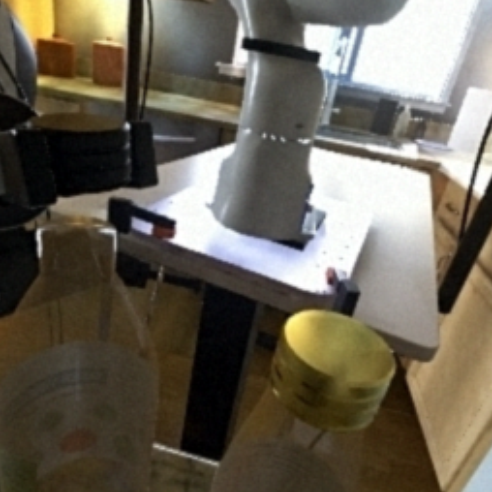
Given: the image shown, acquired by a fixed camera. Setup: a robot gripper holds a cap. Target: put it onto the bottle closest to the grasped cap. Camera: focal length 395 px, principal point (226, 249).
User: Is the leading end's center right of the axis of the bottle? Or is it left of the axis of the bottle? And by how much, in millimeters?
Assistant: Right, 1.9 mm
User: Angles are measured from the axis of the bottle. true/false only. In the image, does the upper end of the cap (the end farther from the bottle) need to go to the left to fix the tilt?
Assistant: false
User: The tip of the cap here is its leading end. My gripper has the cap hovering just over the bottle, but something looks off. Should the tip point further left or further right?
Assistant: Further left.
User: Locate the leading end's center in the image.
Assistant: (83, 178)
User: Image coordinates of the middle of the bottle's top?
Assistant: (78, 230)
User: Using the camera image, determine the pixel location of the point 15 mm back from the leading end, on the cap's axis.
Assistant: (80, 131)
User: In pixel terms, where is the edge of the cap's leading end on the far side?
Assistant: (83, 165)
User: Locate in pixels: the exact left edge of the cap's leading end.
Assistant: (33, 179)
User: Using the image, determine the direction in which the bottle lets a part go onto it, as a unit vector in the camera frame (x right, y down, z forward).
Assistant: [-0.16, 0.89, 0.44]
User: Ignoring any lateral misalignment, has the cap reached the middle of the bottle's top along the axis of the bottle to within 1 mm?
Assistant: No
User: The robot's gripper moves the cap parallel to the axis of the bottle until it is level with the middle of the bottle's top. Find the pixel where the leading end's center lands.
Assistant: (83, 228)
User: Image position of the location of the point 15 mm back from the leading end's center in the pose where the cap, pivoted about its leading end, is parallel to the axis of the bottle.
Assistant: (83, 131)
